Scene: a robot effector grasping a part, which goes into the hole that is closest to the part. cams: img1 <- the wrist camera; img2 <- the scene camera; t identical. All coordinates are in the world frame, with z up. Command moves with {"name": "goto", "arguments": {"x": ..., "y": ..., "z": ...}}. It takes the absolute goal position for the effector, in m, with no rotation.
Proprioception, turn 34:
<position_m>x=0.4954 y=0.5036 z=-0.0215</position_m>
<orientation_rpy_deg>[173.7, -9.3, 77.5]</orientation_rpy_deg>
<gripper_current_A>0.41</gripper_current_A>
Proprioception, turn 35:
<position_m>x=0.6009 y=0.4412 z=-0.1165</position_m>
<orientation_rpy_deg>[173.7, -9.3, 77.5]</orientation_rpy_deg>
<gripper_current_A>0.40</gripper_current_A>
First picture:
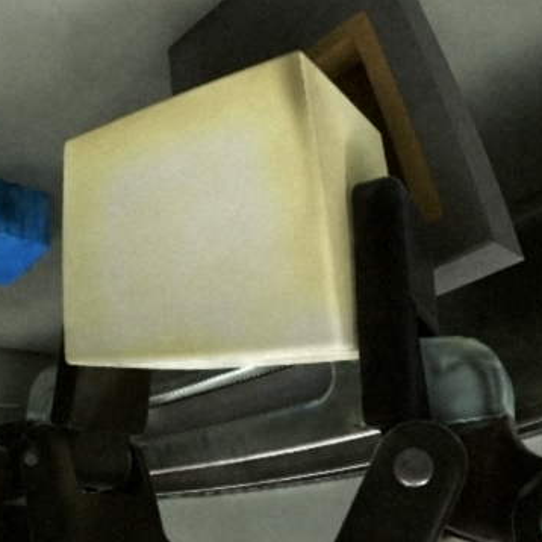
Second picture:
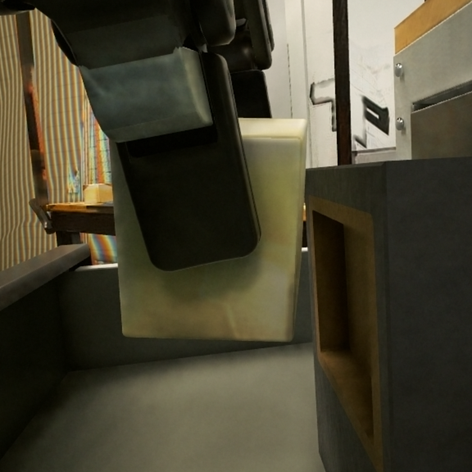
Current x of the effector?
0.6009 m
